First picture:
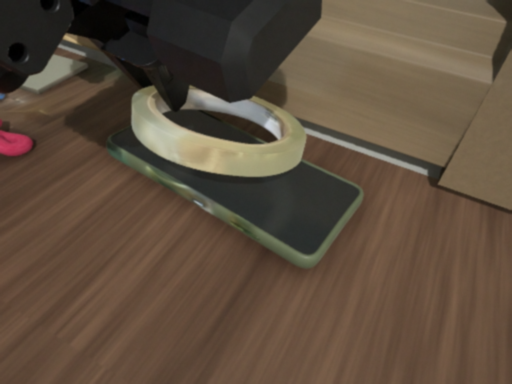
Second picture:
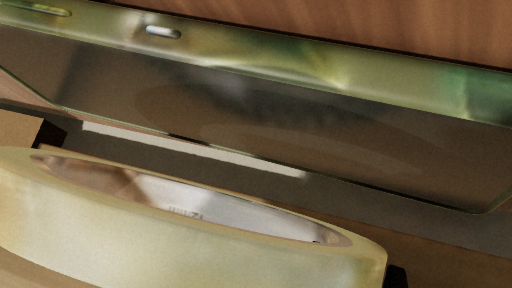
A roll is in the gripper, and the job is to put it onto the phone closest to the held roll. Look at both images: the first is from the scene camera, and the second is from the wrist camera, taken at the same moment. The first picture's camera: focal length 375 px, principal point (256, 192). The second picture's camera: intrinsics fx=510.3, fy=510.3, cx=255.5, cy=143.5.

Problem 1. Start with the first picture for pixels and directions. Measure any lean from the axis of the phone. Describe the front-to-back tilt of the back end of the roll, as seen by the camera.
Leaning away from the camera
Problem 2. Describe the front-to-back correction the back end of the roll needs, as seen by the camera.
Leaning toward the camera
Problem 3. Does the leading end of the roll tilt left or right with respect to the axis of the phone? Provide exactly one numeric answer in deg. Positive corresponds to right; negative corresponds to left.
-7.7
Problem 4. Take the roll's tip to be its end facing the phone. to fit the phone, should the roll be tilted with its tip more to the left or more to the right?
right
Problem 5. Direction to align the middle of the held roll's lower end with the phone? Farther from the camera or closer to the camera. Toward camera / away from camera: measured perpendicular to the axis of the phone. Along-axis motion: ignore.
farther
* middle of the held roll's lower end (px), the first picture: (220, 135)
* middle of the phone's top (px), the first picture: (231, 162)
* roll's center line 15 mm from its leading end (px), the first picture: (224, 112)
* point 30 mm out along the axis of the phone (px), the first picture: (233, 123)
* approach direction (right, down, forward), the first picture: [-0.08, 0.74, 0.67]
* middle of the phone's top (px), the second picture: (217, 118)
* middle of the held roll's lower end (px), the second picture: (194, 192)
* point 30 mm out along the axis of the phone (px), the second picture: (182, 217)
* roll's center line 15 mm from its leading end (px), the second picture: (179, 248)
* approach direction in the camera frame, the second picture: [0.30, -0.92, 0.26]
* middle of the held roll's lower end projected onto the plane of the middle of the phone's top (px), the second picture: (222, 111)
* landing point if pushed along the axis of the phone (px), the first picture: (219, 165)
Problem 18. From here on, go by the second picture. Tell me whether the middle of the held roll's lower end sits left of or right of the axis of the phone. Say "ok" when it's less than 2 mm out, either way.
ok
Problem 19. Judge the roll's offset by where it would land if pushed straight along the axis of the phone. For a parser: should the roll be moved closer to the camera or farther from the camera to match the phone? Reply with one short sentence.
It should be moved farther from the camera.
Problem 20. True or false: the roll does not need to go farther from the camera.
False
